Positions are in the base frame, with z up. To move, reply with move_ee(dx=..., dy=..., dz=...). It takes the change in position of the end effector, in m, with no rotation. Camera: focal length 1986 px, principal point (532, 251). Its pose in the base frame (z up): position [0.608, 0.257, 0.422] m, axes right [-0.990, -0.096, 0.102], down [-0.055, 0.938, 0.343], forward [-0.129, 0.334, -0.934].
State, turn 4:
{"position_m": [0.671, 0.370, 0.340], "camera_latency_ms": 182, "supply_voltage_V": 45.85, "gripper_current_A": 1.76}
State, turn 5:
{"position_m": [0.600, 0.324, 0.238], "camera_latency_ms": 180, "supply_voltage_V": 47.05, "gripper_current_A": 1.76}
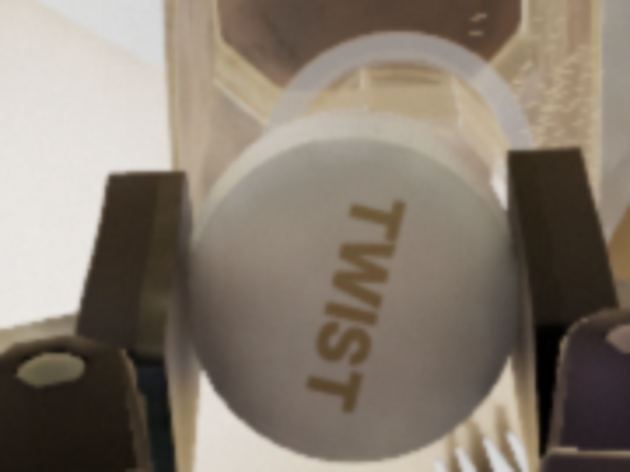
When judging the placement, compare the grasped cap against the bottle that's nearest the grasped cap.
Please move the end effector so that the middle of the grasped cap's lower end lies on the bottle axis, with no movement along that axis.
move_ee(dx=-0.006, dy=0.002, dz=0.000)
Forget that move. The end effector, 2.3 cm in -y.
move_ee(dx=0.000, dy=-0.023, dz=0.000)
